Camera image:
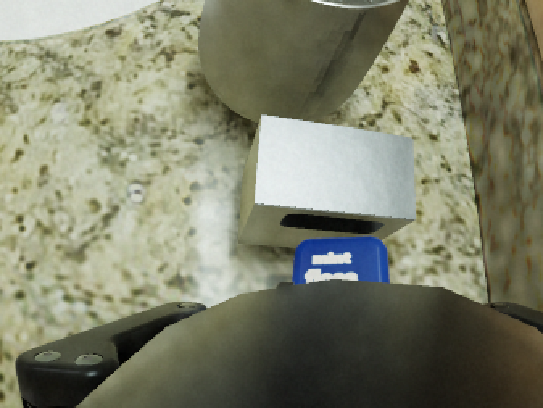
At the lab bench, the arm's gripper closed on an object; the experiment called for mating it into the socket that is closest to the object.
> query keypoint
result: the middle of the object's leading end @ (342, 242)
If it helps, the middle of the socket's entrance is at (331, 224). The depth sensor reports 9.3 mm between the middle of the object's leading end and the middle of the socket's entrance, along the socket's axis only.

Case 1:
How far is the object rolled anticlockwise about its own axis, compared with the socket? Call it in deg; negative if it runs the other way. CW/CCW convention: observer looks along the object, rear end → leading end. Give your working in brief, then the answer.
Across its leading end, its midline runs from (303, 244) to (381, 241)
Matched to the socket, that would run from (304, 236) to (378, 248)
So it's rolled about 23° anticlockwise
=> 23

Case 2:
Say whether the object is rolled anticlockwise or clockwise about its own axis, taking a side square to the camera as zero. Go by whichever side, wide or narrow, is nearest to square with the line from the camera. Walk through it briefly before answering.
Across its leading end, its midline runs from (303, 244) to (381, 241)
Square to the camera, that would run from (303, 242) to (380, 243)
So it's rolled about 6° anticlockwise
=> anticlockwise

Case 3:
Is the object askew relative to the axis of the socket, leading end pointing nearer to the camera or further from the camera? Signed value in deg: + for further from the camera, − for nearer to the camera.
14

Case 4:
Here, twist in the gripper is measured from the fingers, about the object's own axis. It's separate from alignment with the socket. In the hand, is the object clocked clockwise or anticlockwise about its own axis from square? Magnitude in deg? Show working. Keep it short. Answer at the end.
Across its leading end, its midline runs from (303, 244) to (381, 241)
Square in the fingers, that would run from (303, 242) to (380, 243)
So it's rolled about 7° anticlockwise
=> anticlockwise, 7°

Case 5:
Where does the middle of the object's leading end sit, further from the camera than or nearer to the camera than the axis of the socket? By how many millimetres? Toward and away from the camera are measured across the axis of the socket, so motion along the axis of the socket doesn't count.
Unclear from this view: somewhere between 9.0 mm nearer and 2.0 mm further. A closer look or another angle would help.
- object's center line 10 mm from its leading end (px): (341, 265)
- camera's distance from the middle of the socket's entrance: 20.4 cm
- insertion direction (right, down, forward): [0.00, -0.98, 0.22]
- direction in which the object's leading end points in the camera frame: [0.00, -0.89, 0.45]
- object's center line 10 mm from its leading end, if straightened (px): (341, 267)
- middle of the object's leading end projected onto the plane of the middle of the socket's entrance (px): (342, 220)
